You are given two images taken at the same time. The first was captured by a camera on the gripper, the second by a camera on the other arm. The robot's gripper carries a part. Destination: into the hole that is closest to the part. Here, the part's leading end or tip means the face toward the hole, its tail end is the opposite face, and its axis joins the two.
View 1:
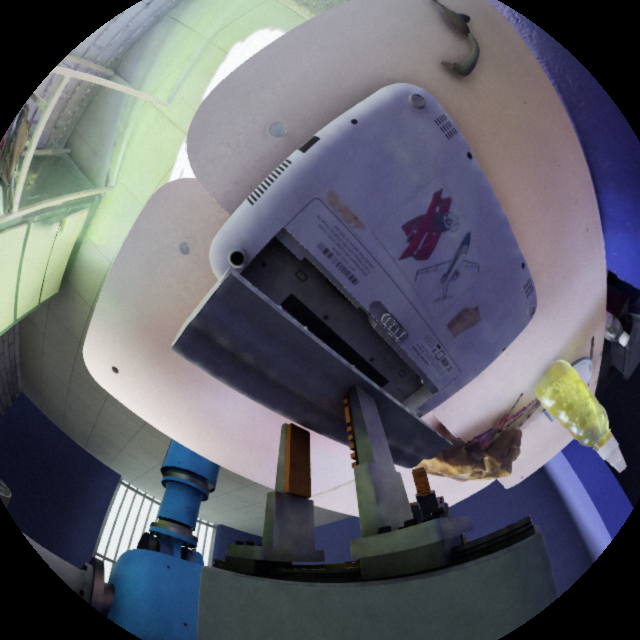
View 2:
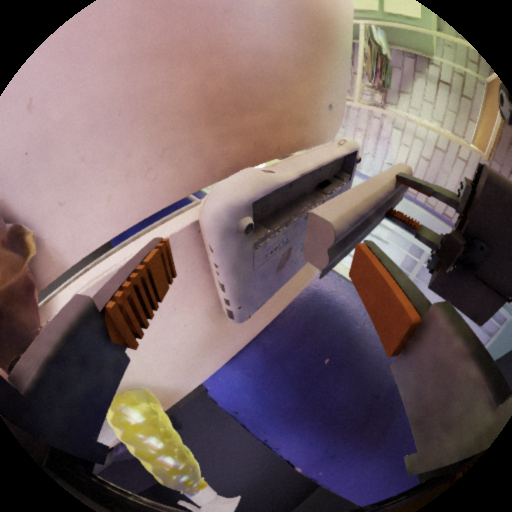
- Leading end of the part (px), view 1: (350, 400)
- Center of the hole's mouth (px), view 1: (358, 348)
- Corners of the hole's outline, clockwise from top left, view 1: (283, 226), (440, 390), (399, 419), (232, 281)
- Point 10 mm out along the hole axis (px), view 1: (360, 356)
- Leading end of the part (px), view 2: (368, 194)
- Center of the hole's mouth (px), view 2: (319, 186)
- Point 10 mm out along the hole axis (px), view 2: (327, 189)
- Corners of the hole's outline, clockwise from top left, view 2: (251, 202), (357, 149), (350, 180), (252, 252)
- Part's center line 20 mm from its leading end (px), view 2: (386, 203)
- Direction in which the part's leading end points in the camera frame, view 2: [-0.63, -0.52, 0.58]
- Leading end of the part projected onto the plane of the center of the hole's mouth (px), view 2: (325, 174)
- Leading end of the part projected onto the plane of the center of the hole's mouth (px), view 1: (340, 352)

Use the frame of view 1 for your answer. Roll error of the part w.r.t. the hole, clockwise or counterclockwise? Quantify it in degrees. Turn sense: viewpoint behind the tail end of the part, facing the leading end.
Clockwise, 1°

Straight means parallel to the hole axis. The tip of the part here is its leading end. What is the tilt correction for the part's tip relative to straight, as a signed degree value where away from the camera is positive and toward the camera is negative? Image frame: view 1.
+7°

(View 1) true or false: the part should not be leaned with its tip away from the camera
false
